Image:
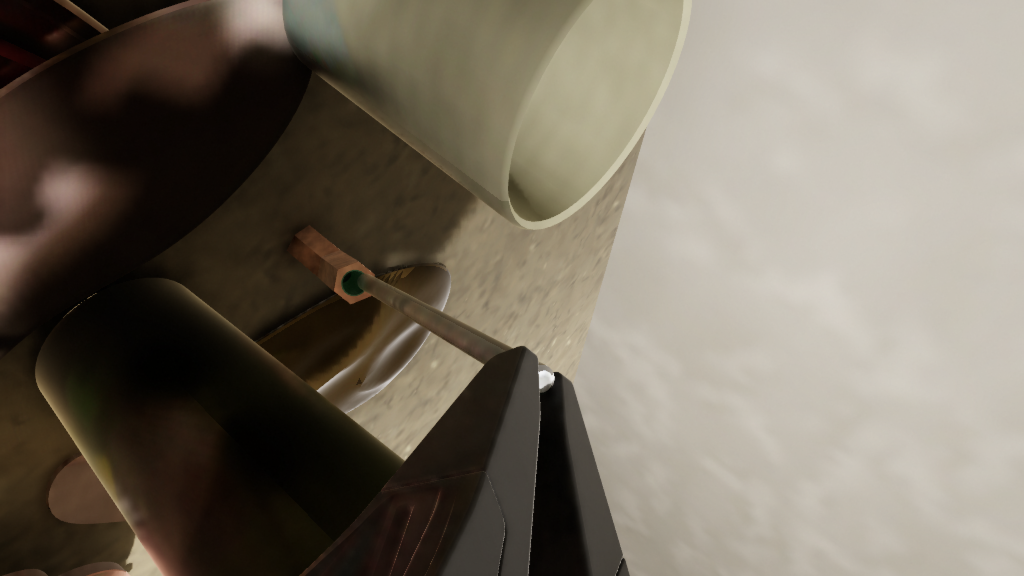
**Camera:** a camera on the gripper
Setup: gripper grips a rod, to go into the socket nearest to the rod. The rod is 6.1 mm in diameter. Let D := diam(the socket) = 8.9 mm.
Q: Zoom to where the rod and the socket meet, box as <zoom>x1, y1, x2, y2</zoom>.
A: <zoom>300, 240, 400, 340</zoom>
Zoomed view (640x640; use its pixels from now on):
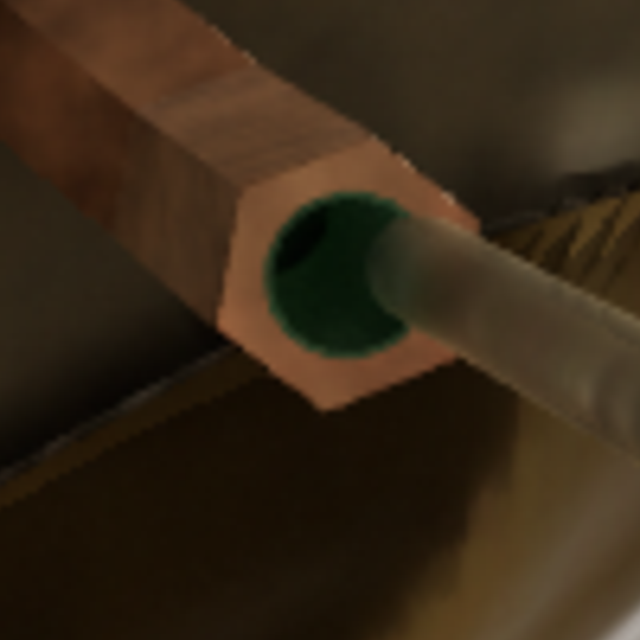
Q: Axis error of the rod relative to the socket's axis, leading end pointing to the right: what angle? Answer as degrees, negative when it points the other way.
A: -0.7
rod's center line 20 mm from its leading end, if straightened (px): [504, 326]
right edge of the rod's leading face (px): [468, 261]
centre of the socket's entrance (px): [350, 275]
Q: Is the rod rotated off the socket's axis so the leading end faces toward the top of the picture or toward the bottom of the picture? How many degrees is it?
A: down, 1.4°
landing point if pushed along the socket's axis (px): [414, 264]
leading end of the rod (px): [415, 265]
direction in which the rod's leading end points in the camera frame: [-0.44, -0.15, 0.89]
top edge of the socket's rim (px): [346, 198]
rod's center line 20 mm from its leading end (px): [508, 317]
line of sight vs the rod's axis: 16.3°
